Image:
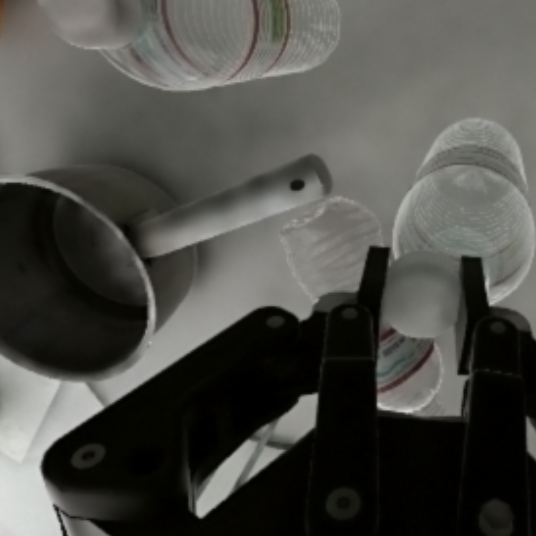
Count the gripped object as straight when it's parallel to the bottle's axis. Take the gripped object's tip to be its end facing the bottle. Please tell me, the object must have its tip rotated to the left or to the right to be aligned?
To the right.
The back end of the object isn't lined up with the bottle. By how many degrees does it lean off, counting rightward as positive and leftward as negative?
+6°
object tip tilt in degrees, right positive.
-6
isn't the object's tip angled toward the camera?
no
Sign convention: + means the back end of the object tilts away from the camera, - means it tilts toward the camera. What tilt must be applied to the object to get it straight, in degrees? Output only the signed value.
+6
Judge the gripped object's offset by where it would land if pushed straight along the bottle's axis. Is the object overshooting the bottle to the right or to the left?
left
